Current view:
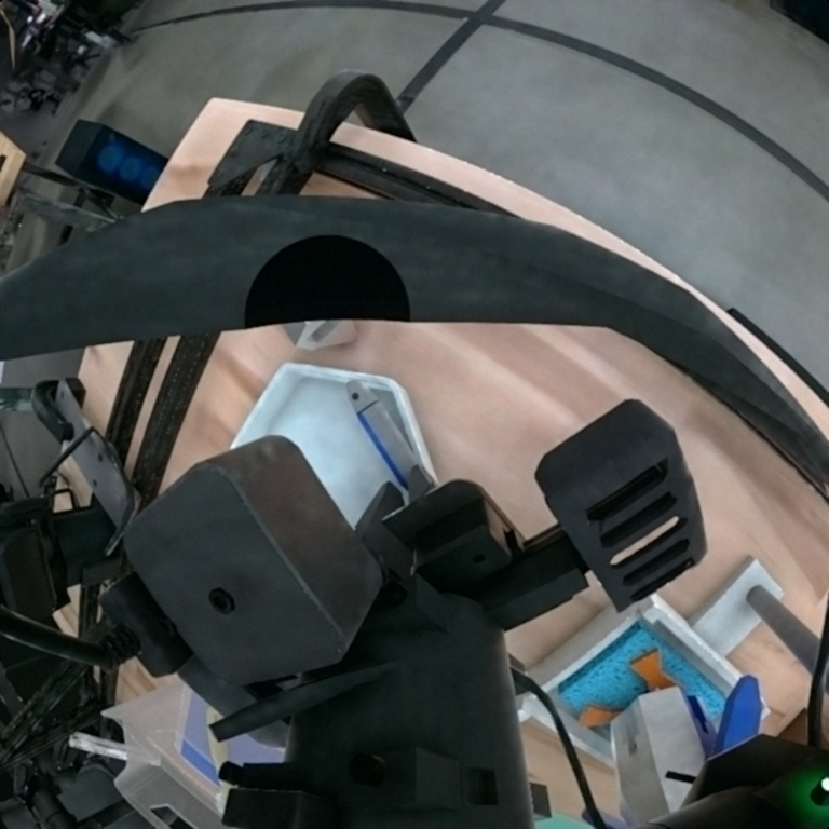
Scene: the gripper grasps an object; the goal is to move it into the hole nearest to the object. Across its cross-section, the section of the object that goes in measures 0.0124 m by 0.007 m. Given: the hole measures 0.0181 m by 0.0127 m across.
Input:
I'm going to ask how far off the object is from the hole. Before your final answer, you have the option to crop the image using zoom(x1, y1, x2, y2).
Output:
zoom(250, 290, 440, 480)
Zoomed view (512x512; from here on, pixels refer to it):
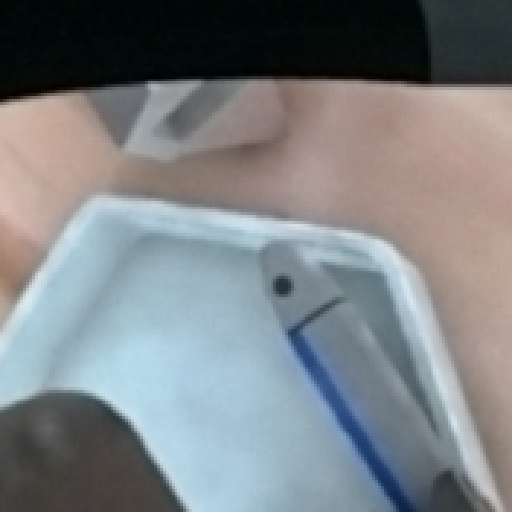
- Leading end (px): [270, 244]
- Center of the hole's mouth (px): [200, 105]
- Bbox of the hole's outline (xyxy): [147, 66, 251, 142]
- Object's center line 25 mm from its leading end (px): [345, 363]
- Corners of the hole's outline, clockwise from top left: [147, 133], [219, 66], [251, 79], [183, 142]
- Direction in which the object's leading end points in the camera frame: [-0.54, -0.84, 0.04]
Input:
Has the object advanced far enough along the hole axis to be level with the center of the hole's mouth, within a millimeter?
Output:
No
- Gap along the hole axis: 28.1 mm
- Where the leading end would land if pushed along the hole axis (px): [189, 127]
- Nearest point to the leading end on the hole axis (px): [283, 225]
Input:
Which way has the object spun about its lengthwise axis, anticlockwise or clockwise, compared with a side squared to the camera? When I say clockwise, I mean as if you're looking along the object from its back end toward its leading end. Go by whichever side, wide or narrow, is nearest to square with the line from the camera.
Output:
Anticlockwise
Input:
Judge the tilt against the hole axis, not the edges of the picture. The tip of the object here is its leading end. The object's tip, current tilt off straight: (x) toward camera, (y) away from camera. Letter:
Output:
x
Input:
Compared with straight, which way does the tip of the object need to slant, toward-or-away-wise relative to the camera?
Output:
Away from the camera
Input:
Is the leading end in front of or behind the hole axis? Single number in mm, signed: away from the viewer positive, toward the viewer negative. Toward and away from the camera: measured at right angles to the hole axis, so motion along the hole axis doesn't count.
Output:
4.9
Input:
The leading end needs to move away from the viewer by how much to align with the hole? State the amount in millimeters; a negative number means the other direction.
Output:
-4.9
